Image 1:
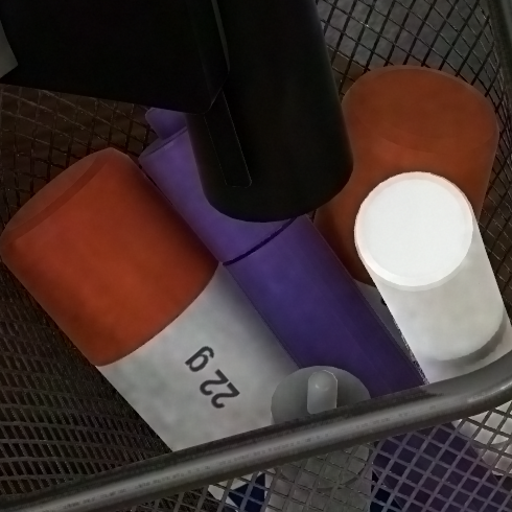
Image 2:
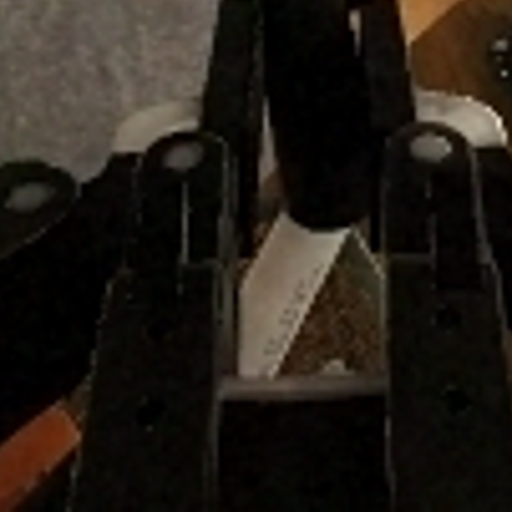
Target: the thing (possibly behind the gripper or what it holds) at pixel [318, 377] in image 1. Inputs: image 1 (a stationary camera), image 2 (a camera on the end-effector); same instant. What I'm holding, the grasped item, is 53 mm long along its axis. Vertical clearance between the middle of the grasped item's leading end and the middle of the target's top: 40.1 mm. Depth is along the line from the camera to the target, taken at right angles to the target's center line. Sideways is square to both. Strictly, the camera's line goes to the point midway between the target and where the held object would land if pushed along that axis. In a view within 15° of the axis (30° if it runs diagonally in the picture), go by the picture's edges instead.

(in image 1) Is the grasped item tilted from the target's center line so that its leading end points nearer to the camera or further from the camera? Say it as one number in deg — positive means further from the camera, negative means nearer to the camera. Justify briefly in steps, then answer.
Leading end at x=278, y=173
20 mm back along its center line: x=244, y=36
If it were straight, that would be at x=221, y=50
The difference has a component of 5.2 px further from the camera
At about 5.36 px/mm, that's 5.2 / 5.36 = 1.0 mm
Its tail end leans asin(1.0 / 20) = 3° that way, so its leading end points nearer to the camera
So: -3
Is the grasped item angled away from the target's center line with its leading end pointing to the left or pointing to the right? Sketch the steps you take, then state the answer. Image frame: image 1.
Leading end at x=278, y=173
20 mm back along its center line: x=244, y=36
If it were straight, that would be at x=221, y=50
The difference has a component of 26.4 px to the right
At about 8.84 px/mm, that's 26.4 / 8.84 = 3.0 mm
Its tail end leans asin(3.0 / 20) = 9° that way, so its leading end points to the left
So: Left
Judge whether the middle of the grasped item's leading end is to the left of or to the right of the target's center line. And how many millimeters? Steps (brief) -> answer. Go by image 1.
Leading end at x=278, y=173, target at x=318, y=377
Gap along the axis ≈ 40.1 mm
Pushed straight on, it lands at x=372, y=377
Its miss has a component of 48.8 px to the right
Scale that way ≈ 7.33 px/mm
Offset = 48.8 / 7.33 = 6.7 mm
So: Right, 6.7 mm
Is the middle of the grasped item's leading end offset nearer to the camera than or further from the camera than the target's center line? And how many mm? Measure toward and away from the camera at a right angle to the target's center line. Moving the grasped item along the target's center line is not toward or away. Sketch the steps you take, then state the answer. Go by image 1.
Image 1: leading end at x=278, y=173, target at x=318, y=377
Image 2: leading end at x=332, y=192, target at x=334, y=366
Let g be the gap along the axis, d the offset away from image 1's camera, and s the offset to the right in image 1
s ≈ 6.7 mm
In image 1 it looks 24.2 mm out along the axis: 0.69 g + 0.73 d - 0.01 s = 24.2
In image 2 it looks 27.7 mm out along the axis: 0.52 g - 0.57 d + 0.63 s = 27.7
Solving: g = 40.1 mm, d = -4.6 mm
So: Nearer, 4.6 mm
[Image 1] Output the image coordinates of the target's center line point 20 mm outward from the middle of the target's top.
x=271, y=282
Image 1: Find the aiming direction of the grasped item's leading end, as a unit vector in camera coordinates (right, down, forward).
[0.13, 0.72, 0.68]
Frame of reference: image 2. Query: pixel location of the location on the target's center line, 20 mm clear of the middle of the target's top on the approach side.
x=336, y=301
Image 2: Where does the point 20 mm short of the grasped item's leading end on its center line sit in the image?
x=318, y=107
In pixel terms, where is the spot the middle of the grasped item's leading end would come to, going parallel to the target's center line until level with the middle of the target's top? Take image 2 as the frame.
x=329, y=328
